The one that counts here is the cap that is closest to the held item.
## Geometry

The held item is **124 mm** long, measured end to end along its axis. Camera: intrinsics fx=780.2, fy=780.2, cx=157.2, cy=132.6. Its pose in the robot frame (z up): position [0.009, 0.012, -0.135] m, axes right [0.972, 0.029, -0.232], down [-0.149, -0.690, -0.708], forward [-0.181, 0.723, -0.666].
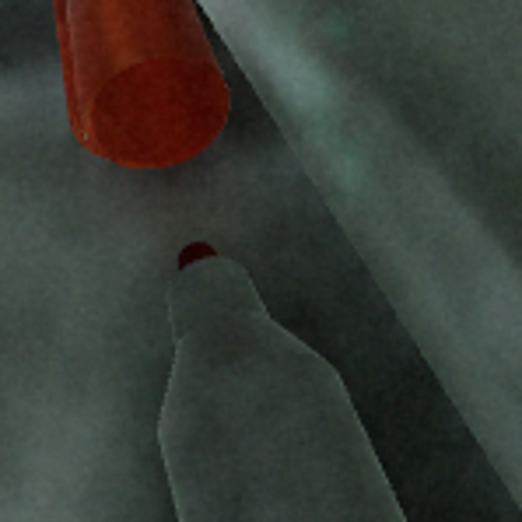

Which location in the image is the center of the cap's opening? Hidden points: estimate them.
x=156, y=113

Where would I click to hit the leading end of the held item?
x=193, y=248

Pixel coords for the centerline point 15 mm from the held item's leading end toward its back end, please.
x=245, y=398

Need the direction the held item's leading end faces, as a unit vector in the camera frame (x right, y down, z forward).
[-0.22, -0.63, 0.75]

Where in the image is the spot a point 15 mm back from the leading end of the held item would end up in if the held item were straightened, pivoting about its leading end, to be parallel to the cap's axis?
x=234, y=401

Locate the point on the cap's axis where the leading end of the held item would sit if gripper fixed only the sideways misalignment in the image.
x=192, y=245

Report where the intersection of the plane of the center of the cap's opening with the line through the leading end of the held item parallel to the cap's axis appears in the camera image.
x=158, y=116

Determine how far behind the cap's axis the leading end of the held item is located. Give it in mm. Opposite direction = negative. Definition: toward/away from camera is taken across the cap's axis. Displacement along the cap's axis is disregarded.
0.4

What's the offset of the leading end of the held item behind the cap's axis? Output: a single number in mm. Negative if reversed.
0.4

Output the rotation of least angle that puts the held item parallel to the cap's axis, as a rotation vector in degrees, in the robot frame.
[-1, 0, -3]

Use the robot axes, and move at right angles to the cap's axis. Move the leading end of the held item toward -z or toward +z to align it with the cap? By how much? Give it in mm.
+z, 0.4 mm

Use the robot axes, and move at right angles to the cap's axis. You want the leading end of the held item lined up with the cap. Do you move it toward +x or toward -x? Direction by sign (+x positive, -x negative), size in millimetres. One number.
0.0

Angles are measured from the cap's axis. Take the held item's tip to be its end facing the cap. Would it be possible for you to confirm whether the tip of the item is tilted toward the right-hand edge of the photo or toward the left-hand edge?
It is tilted toward the left-hand edge.

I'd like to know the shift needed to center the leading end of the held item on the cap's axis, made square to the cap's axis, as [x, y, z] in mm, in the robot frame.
[0.0, 0.0, 0.4]
